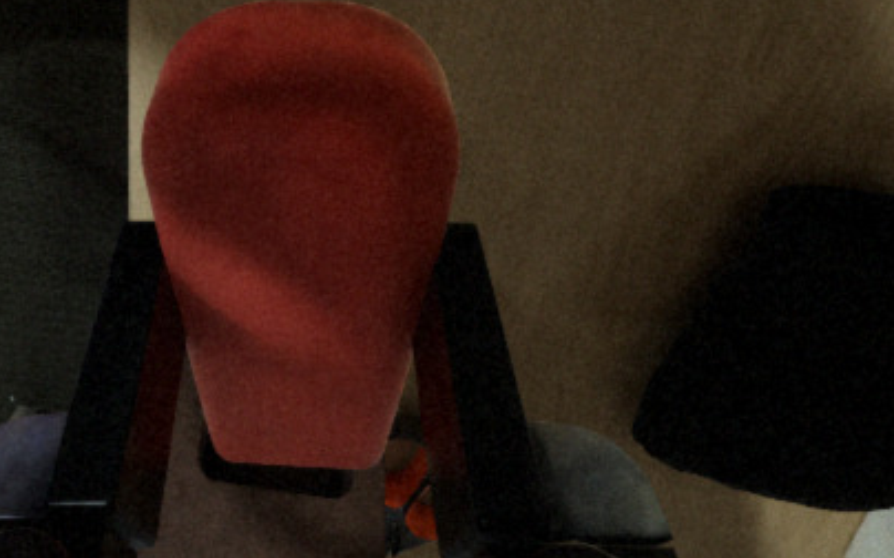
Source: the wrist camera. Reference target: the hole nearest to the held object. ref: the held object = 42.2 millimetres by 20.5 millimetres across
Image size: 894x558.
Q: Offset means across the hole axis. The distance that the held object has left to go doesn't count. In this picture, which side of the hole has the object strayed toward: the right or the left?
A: It has strayed toward the right.
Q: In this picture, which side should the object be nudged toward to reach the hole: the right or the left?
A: It should be nudged toward the left.
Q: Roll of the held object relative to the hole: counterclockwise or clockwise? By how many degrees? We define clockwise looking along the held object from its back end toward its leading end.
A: 4° counterclockwise
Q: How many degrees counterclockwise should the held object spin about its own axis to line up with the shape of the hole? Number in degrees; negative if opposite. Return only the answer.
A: -4
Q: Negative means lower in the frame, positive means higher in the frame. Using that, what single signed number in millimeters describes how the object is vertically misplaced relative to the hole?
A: -3 mm
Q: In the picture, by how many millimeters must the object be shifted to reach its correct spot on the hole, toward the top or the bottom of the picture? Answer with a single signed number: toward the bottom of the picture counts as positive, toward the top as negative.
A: -3 mm
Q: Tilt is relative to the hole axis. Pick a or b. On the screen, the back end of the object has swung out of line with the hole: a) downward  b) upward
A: b
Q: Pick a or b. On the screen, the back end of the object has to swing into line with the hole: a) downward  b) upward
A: a
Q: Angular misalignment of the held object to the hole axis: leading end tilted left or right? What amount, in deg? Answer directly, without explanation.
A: 5° right
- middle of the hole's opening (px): [278, 441]
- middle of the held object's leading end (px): [298, 422]
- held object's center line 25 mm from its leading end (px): [298, 382]
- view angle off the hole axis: 12°
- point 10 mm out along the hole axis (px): [280, 434]
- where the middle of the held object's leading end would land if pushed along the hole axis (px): [287, 450]
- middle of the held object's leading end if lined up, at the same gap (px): [287, 411]
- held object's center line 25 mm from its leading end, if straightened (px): [308, 393]
